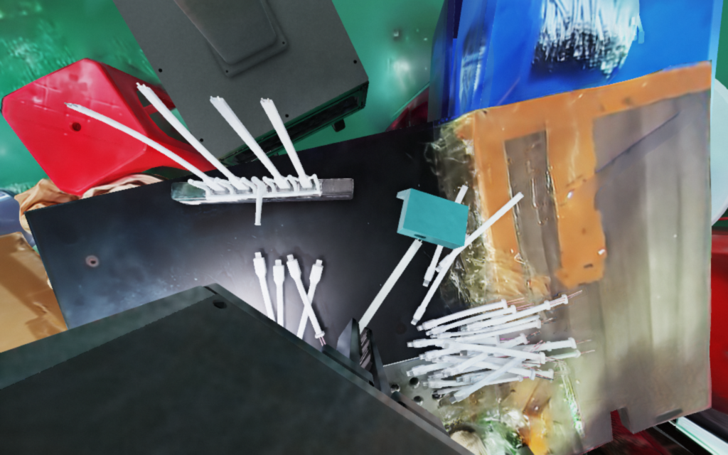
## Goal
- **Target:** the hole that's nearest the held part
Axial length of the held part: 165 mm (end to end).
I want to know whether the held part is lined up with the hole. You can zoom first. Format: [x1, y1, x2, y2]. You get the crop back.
[370, 200, 470, 300]
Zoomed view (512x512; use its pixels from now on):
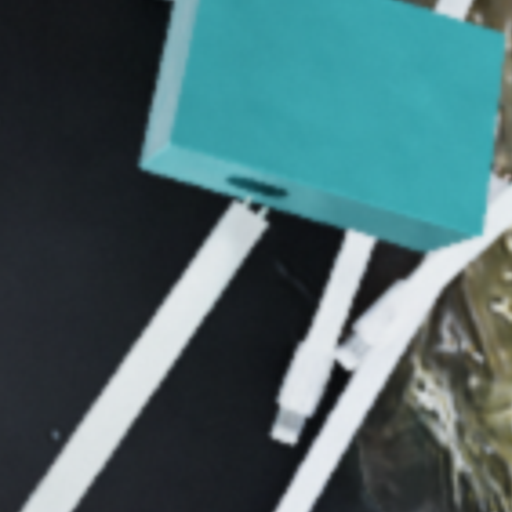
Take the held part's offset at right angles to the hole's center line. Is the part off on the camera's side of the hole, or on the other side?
the camera's side
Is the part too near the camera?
Yes
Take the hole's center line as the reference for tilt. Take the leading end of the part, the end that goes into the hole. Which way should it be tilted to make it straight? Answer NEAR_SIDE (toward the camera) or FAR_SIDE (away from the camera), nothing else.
FAR_SIDE
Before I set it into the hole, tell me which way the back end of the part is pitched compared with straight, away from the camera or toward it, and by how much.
Away from the camera by 7.1°
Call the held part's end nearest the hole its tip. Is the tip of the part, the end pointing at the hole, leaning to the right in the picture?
Yes
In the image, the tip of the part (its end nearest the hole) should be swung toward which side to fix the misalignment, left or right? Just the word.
left
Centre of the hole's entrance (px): (257, 187)
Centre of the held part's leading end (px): (257, 202)
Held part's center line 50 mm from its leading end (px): (91, 457)
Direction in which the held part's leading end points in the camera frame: [0.56, -0.83, 0.08]
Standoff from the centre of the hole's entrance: 4.0 mm
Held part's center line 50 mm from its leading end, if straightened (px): (203, 510)
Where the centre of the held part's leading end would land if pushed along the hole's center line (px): (261, 179)
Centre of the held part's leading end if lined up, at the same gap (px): (253, 209)
